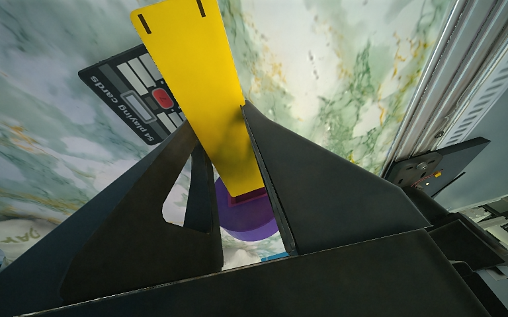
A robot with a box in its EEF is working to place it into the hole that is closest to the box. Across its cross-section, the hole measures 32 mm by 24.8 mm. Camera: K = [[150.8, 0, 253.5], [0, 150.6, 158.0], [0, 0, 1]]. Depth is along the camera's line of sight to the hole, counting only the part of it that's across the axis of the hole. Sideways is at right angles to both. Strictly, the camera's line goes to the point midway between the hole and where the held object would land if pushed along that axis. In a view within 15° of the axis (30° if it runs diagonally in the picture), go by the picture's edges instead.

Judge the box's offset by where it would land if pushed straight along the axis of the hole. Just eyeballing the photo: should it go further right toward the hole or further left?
It should go further left.
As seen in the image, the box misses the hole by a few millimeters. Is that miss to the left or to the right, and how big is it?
To the right, 3 mm
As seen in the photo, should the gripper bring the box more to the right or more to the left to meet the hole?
It should bring it more to the left.
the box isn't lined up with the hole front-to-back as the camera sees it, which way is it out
forward, toward the camera
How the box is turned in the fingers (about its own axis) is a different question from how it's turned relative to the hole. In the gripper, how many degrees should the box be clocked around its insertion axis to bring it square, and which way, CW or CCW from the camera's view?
6° CW
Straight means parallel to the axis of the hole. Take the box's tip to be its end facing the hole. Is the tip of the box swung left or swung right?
It's swung left.
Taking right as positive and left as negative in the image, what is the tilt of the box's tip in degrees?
-5°
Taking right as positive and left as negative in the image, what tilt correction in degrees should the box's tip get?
5°
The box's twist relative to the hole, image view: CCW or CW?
CCW
